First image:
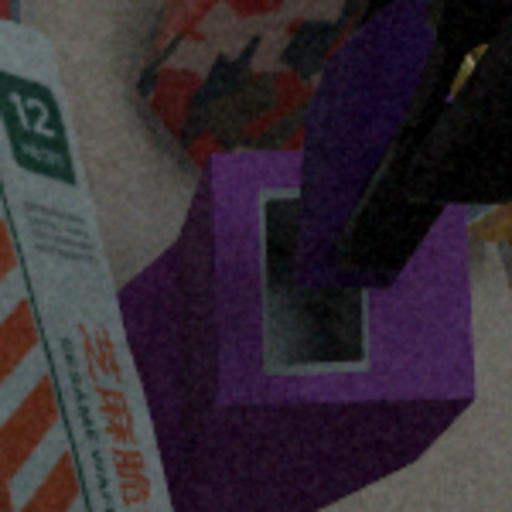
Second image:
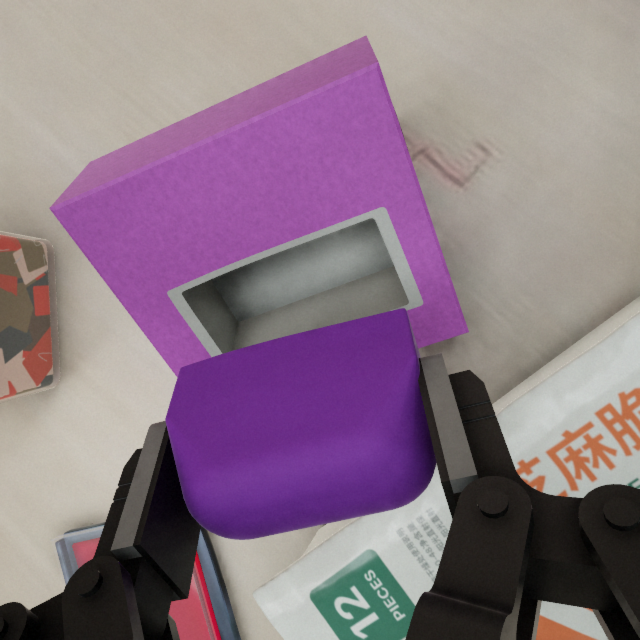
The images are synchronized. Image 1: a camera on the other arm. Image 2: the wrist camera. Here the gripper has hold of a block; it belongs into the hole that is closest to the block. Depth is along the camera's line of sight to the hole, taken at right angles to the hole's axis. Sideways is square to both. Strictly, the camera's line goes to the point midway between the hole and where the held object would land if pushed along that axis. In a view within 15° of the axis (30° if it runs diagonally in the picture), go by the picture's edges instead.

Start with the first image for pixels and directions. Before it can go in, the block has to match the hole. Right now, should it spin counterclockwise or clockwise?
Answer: counterclockwise
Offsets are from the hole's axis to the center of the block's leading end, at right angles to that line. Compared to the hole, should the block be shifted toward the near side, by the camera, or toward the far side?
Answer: Toward the far side, 4 mm.
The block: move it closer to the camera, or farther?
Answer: Farther
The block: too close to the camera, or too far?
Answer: Too close
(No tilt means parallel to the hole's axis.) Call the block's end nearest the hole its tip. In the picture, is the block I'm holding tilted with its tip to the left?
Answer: No
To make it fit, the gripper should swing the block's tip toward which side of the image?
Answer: Left
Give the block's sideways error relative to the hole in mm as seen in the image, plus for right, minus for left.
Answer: -3 mm
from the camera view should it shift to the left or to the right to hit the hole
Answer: to the right
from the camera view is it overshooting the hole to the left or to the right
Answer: to the left
